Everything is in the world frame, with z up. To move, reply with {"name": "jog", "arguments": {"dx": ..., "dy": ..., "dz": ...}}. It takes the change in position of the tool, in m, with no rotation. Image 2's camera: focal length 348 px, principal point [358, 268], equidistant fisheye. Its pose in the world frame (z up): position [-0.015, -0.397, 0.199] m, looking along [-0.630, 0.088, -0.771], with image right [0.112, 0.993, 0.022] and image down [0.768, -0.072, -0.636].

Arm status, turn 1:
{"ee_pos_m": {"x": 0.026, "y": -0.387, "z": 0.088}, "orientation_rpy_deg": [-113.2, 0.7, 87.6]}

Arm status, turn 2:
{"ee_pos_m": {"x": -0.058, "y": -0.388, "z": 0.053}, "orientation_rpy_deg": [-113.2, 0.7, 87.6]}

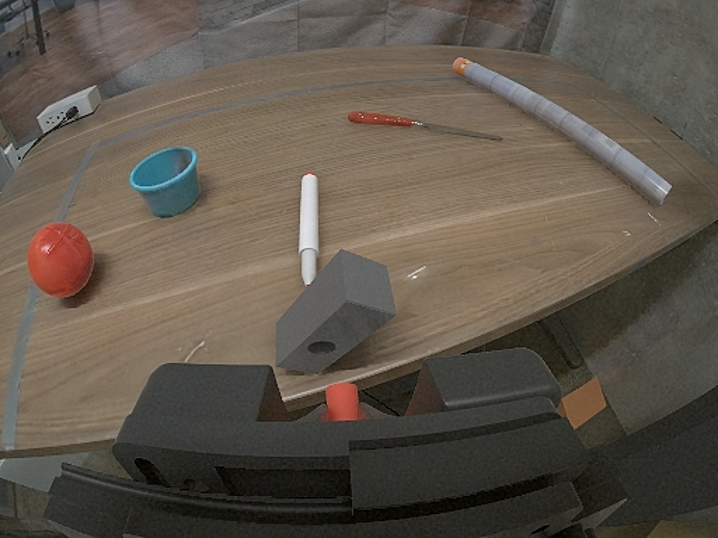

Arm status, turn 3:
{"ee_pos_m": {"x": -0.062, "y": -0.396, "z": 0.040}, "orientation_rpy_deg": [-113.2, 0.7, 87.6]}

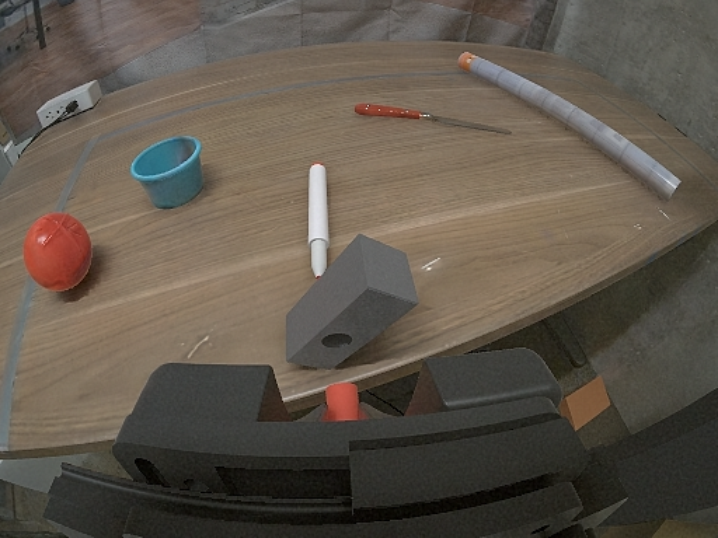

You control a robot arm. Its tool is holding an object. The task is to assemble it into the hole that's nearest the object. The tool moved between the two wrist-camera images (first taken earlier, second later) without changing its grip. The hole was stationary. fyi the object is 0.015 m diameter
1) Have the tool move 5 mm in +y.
{"name": "jog", "arguments": {"dx": 0.000, "dy": 0.005, "dz": 0.000}}

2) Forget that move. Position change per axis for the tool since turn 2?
{"x": -0.004, "y": -0.008, "z": -0.013}
